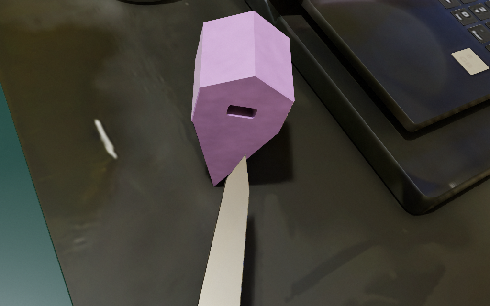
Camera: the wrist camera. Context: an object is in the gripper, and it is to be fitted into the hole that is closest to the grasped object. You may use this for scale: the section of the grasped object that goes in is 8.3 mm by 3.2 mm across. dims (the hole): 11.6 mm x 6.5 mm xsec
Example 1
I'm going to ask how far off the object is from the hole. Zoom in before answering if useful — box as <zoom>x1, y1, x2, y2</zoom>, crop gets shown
<zoom>160, 90, 310, 240</zoom>
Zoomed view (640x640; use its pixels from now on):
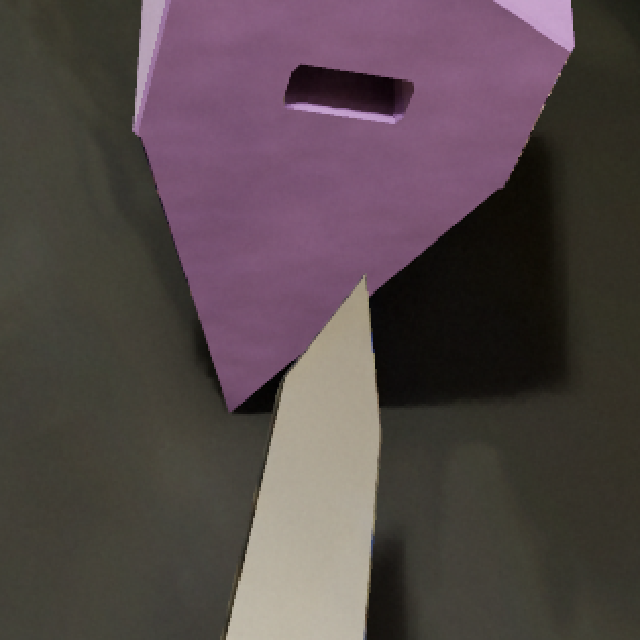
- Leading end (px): (362, 279)
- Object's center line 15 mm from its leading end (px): (327, 418)
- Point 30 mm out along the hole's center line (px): (349, 365)
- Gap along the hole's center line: 19 mm
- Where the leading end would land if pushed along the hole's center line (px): (360, 119)
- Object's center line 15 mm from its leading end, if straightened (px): (363, 422)
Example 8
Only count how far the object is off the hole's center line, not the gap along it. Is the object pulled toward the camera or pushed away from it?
pushed
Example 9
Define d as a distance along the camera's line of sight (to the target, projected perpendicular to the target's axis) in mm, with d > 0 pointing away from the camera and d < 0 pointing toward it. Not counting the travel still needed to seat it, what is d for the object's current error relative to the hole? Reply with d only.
4
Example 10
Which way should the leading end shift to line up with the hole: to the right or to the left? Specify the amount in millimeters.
Left, 1 mm
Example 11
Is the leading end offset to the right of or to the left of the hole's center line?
Right
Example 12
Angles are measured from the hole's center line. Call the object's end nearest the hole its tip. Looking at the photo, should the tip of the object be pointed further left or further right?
It should be pointed further left.
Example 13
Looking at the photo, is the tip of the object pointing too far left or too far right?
It's pointing too far right.
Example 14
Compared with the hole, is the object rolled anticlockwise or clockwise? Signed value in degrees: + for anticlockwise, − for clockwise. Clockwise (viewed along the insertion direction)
2
